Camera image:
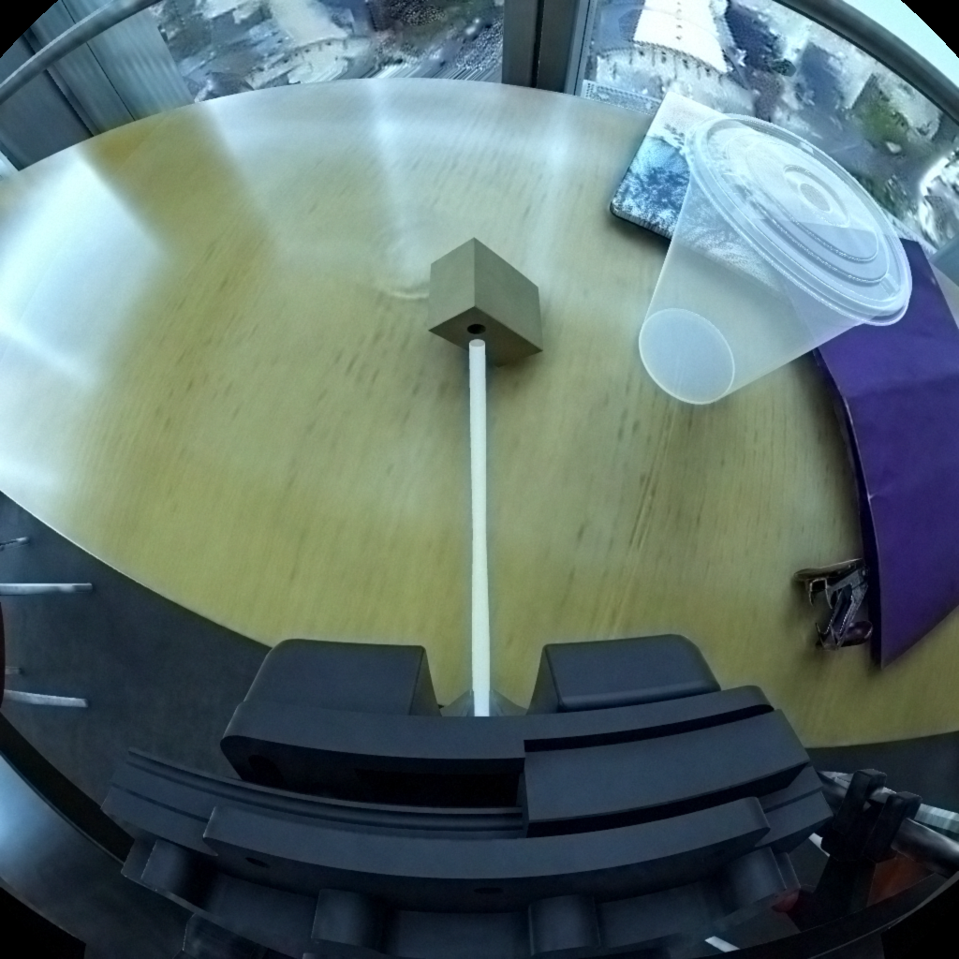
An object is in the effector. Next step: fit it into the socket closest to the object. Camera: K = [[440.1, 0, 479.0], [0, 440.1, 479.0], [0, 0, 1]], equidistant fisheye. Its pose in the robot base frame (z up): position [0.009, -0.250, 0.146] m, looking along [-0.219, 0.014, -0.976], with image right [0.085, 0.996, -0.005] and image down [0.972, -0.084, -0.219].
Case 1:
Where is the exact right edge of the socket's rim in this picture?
(486, 329)
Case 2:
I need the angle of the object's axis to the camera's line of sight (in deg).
59 deg
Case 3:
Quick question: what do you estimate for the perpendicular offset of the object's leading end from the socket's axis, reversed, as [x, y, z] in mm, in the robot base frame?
[0.0, -0.3, 3.2]
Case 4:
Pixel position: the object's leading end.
(477, 343)
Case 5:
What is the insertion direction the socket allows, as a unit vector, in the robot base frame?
[-1.00, 0.08, 0.00]
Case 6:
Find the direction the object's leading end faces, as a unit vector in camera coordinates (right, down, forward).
[-0.01, -0.98, 0.22]
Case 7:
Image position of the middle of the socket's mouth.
(476, 329)
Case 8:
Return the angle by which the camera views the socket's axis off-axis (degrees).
58 deg
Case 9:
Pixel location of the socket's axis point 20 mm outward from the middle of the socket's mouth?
(476, 370)
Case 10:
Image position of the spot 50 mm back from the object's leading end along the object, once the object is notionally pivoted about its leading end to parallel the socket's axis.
(478, 456)
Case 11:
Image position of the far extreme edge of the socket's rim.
(476, 334)
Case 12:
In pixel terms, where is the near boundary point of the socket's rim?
(476, 324)
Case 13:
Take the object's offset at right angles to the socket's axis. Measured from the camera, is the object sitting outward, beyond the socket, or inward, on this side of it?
Outward
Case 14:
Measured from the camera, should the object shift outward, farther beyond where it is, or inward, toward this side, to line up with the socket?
Inward
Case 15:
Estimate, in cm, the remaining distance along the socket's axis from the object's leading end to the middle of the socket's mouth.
0.50 cm
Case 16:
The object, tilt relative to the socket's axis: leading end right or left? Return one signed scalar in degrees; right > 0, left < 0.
0
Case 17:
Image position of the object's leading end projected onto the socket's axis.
(476, 339)
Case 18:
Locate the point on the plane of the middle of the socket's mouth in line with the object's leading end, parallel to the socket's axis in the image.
(477, 333)
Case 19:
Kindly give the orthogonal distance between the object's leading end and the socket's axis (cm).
0.32 cm
